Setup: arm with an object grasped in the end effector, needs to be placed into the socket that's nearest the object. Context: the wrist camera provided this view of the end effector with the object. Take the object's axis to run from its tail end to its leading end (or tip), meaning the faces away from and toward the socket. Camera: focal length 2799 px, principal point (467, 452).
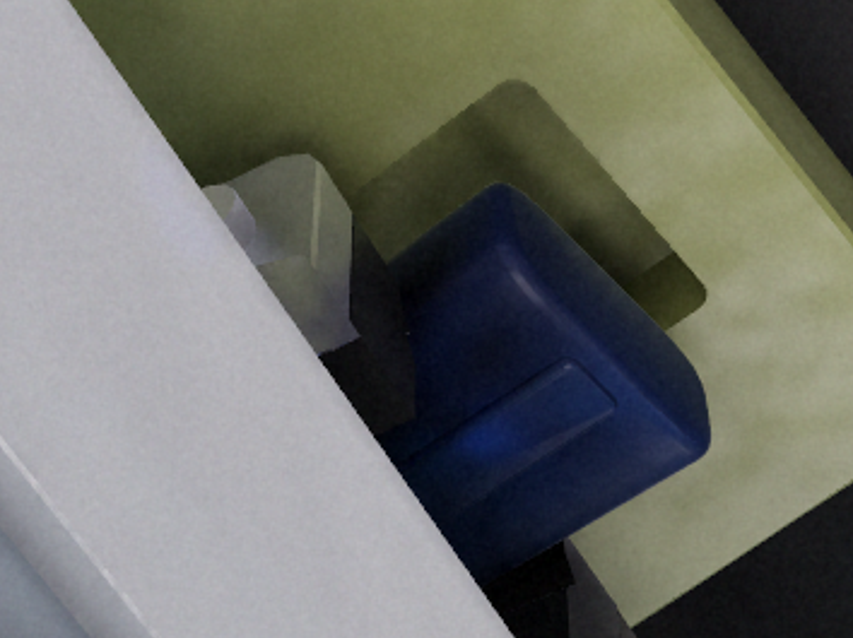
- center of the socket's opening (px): (408, 338)
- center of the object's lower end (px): (421, 391)
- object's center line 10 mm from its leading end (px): (415, 468)
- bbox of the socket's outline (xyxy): [92, 69, 714, 575]
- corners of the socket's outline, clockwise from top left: (92, 380), (518, 69), (714, 297), (310, 575)
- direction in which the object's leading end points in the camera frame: [0.03, -0.60, 0.80]
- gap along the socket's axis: 7 mm
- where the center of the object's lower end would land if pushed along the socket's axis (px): (405, 340)
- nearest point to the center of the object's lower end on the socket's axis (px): (424, 389)

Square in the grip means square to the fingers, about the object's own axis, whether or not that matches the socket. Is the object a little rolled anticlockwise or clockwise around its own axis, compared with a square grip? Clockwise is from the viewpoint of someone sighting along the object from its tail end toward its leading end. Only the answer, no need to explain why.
anticlockwise

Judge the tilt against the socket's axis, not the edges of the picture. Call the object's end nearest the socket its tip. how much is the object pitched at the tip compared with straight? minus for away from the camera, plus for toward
-5°

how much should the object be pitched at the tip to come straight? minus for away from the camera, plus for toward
+5°

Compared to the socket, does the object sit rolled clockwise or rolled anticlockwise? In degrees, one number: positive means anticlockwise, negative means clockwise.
6

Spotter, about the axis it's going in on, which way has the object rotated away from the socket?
Counterclockwise

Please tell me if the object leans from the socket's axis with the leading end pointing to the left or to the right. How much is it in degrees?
right, 13°

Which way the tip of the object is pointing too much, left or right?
It points too much to the right.
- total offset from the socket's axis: 0 mm
